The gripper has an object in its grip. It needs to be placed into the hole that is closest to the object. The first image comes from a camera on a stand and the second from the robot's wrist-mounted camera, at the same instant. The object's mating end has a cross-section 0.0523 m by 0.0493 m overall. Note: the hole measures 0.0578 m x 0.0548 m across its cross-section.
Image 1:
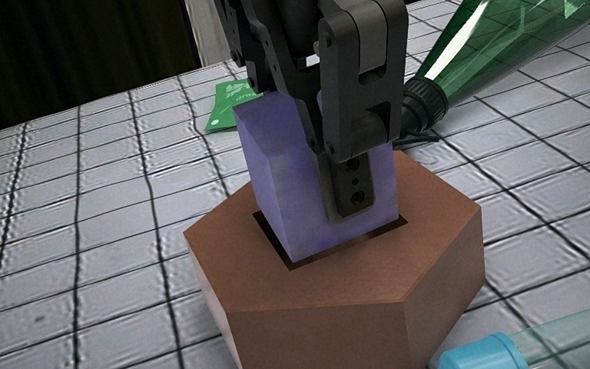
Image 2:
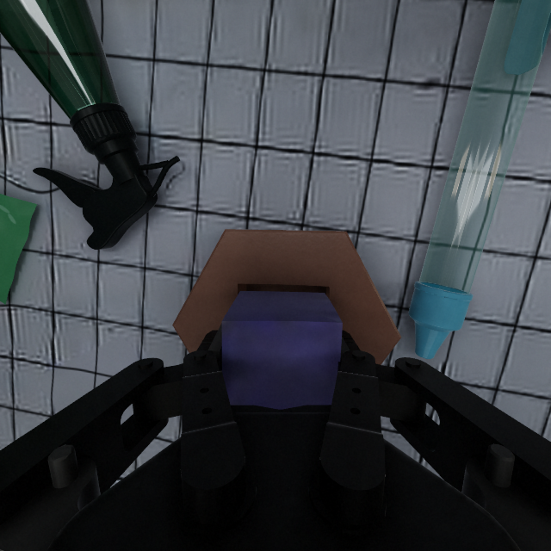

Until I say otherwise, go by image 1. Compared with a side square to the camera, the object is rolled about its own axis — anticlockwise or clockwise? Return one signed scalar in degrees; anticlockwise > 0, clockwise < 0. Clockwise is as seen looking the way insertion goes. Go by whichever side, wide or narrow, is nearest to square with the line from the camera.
+19

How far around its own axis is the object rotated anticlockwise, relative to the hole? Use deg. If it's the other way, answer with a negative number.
0

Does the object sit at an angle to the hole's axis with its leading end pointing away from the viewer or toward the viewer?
away

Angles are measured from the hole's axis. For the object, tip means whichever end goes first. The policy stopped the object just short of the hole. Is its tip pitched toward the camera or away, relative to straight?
Its tip is pitched away from the camera.
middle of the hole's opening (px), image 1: (324, 218)
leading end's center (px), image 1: (323, 211)
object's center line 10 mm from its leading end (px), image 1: (320, 193)
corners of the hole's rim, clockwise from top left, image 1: (248, 214), (353, 174), (410, 222), (290, 271)
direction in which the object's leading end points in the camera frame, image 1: [0.17, 0.79, 0.58]
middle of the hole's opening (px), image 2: (282, 331)
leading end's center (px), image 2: (281, 333)
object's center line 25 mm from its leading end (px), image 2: (282, 352)
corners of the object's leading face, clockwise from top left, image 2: (240, 290), (325, 292), (320, 373), (240, 372)
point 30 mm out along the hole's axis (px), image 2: (277, 352)
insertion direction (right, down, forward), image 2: [0.11, -0.16, 0.98]
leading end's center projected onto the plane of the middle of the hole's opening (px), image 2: (281, 331)
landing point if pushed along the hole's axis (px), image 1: (325, 218)
